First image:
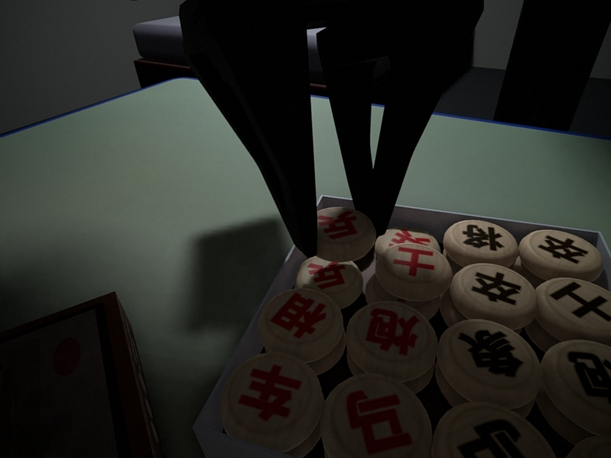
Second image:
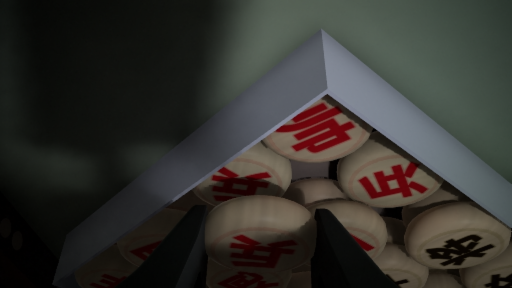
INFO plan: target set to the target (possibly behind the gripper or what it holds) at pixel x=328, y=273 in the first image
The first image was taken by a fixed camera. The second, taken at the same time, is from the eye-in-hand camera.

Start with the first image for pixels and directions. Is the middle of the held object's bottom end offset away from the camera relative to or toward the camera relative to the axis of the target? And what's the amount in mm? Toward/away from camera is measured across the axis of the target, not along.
5 mm away
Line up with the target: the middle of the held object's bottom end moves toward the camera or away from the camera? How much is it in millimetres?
5 mm toward
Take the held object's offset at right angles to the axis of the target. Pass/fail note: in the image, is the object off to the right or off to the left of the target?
Off to the right
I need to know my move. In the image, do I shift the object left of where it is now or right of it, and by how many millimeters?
Left of it, 4 mm
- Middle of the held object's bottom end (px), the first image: (338, 241)
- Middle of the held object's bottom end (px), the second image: (260, 221)
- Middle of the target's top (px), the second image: (238, 186)
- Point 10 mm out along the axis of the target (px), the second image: (236, 220)
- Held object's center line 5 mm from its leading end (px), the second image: (260, 240)
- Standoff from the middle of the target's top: 11 mm
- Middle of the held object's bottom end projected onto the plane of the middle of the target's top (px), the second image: (261, 180)
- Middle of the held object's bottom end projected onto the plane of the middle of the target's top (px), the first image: (338, 265)
